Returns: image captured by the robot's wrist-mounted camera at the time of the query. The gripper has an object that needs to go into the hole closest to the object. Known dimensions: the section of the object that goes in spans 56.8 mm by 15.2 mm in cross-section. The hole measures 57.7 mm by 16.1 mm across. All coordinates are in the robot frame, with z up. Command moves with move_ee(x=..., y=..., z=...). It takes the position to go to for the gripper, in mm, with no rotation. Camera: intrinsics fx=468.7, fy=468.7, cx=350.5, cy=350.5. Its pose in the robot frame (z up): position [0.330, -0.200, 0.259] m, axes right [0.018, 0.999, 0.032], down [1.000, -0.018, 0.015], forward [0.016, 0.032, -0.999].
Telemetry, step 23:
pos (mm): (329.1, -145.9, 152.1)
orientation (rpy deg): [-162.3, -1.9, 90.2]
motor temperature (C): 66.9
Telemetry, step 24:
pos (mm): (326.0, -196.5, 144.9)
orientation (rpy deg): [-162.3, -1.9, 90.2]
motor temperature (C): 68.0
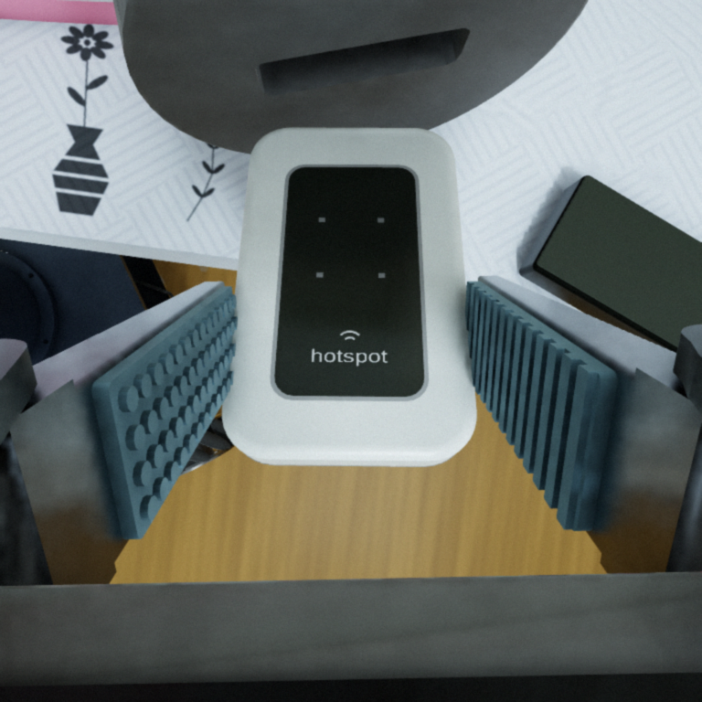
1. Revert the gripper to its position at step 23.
move_ee(x=329.1, y=-145.9, z=152.1)

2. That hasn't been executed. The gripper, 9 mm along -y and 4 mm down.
move_ee(x=326.0, y=-205.5, z=140.9)

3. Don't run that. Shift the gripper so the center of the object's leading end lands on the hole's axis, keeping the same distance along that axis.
move_ee(x=325.0, y=-191.0, z=153.8)
